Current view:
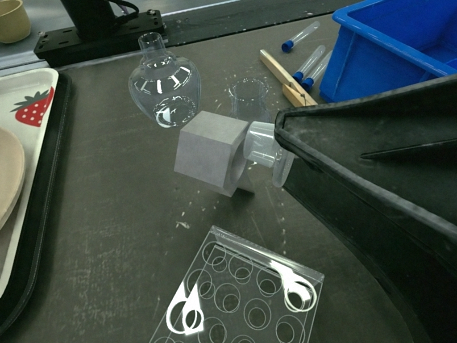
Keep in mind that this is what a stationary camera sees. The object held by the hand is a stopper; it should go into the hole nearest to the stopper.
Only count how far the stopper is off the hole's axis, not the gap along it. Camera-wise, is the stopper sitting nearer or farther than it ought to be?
nearer

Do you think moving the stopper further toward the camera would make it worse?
Yes

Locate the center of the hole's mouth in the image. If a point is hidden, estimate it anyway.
x=239, y=161

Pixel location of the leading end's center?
x=250, y=140

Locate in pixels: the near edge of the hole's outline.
x=232, y=160

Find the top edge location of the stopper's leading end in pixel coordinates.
x=255, y=121

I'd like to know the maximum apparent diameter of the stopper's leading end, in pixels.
39

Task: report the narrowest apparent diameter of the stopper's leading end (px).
10

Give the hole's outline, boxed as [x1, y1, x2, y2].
[229, 138, 248, 184]

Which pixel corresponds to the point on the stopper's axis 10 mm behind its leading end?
x=268, y=144

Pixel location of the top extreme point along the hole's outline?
x=246, y=138

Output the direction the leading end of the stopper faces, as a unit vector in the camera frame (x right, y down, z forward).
[-0.91, -0.28, 0.32]

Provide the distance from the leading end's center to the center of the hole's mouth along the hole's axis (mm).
5.3

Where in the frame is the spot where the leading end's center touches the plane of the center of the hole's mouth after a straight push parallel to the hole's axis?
x=241, y=137

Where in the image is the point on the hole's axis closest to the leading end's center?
x=248, y=164
